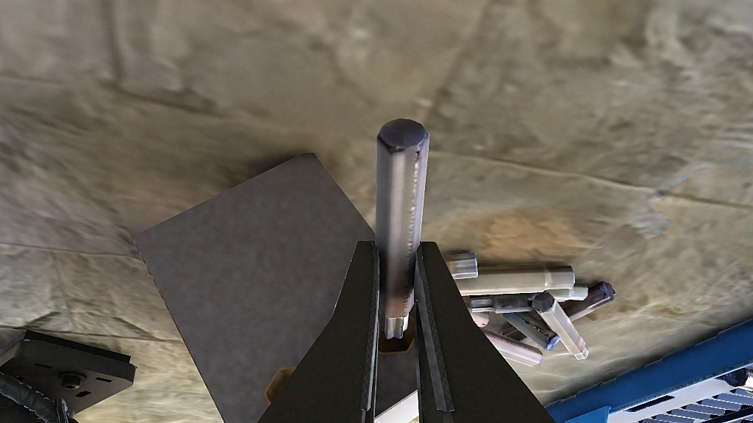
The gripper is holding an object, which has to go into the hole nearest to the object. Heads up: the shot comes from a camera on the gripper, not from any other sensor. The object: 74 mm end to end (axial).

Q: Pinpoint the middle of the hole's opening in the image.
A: [392, 330]
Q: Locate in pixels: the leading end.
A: [393, 329]
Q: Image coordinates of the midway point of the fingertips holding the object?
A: [396, 256]
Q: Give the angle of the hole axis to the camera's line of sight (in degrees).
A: 23
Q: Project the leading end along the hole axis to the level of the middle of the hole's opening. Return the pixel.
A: [393, 330]
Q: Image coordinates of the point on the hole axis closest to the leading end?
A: [392, 328]
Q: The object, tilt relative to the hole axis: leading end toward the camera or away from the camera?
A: Toward
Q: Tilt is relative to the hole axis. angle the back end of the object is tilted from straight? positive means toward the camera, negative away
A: -9°
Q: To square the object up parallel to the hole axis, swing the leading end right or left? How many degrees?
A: 1° right
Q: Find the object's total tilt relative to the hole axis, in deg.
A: 9
